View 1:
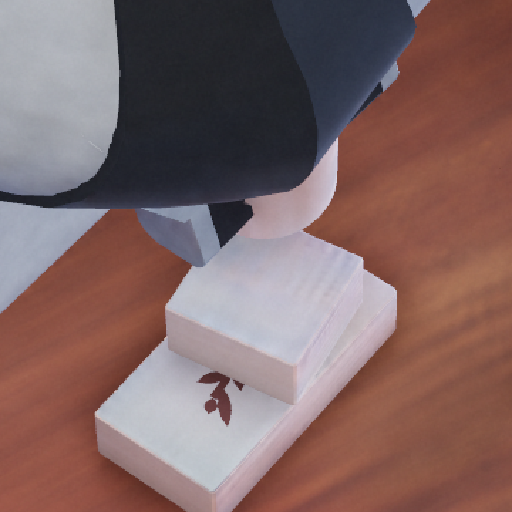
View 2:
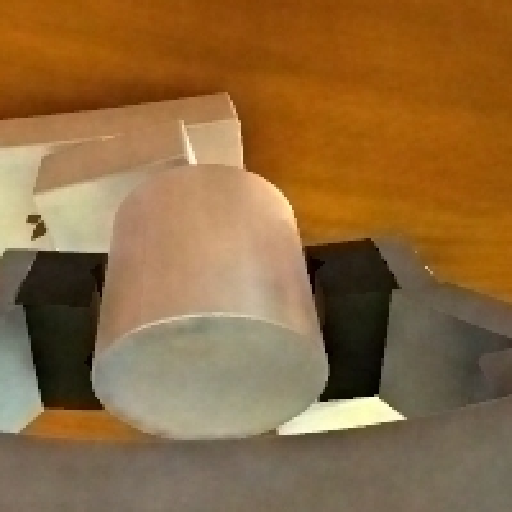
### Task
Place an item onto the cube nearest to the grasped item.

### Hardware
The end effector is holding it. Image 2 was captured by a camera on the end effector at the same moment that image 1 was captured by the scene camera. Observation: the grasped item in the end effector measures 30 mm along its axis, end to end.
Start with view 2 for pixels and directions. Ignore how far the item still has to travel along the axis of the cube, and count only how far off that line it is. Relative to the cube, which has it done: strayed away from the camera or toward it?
toward

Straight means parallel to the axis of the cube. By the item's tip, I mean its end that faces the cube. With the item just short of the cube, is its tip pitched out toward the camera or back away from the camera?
Out toward the camera

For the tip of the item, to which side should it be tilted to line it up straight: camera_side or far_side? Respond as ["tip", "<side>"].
["tip", "far_side"]

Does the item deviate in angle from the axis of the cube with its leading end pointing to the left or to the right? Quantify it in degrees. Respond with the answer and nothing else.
right, 5°

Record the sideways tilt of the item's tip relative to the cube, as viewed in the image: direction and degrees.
Right, 5°
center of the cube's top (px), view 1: (264, 282)
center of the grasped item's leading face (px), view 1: (263, 175)
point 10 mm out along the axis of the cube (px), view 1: (263, 253)
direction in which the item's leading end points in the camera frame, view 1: [0.01, 0.46, 0.89]
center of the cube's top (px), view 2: (133, 240)
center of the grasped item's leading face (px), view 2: (204, 235)
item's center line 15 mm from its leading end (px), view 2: (207, 304)
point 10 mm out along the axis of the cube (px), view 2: (134, 273)
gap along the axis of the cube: 14.4 mm
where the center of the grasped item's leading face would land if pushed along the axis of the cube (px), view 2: (195, 188)
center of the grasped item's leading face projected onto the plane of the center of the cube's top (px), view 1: (264, 217)
